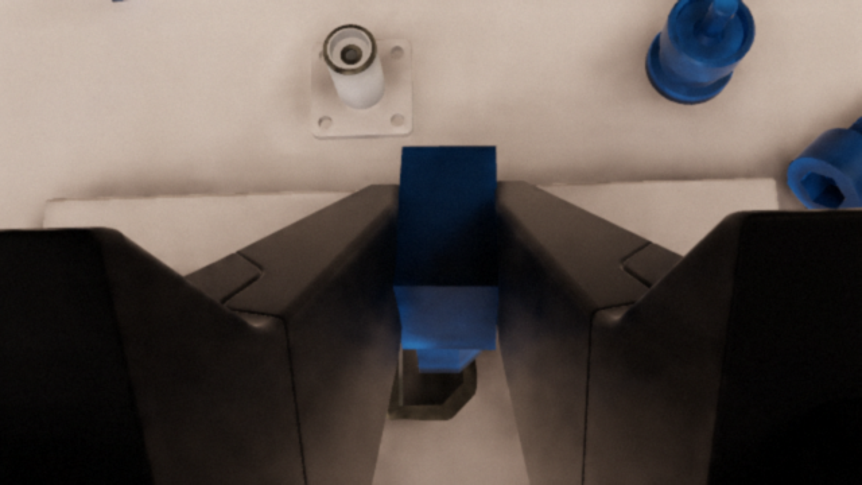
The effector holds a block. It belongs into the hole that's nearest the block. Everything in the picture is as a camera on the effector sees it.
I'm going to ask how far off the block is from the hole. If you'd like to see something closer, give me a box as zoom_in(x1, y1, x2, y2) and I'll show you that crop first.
zoom_in(350, 140, 690, 480)
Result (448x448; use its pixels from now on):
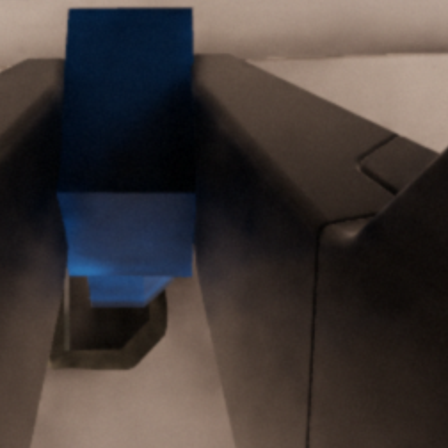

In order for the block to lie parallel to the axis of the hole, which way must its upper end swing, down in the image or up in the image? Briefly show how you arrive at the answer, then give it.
Bottom at (134, 234)
20 mm back along its center line: (129, 129)
If it were straight, that would be at (130, 206)
The difference has a component of 80.6 px up in the image
At about 10.54 px/mm, that's 80.6 / 10.54 = 7.6 mm
Its upper end leans asin(7.6 / 20) = 22° that way, so its bottom points down in the image
Answer: Down

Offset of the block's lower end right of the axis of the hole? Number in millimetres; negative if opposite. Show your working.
Bottom at (134, 234), hole at (105, 268)
Gap along the axis ≈ 6.6 mm
Pushed straight in, it lands at (135, 241)
Its miss has a component of 30.2 px right
Scale that way ≈ 8.68 px/mm
Offset = 30.2 / 8.68 = 3.5 mm
Answer: 3.5

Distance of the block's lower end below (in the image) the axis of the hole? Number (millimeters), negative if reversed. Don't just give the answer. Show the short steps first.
Bottom at (134, 234), hole at (105, 268)
Gap along the axis ≈ 6.6 mm
Pushed straight in, it lands at (135, 241)
Its miss has a component of 26.4 px up in the image
Scale that way ≈ 8.68 px/mm
Offset = 26.4 / 8.68 = 3.0 mm
Answer: -3.0

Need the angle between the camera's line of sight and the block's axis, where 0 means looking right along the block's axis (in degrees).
30

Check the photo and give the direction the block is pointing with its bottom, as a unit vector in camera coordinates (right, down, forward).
[0.05, 0.57, 0.82]

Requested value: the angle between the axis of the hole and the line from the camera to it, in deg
6

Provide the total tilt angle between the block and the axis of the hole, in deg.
23
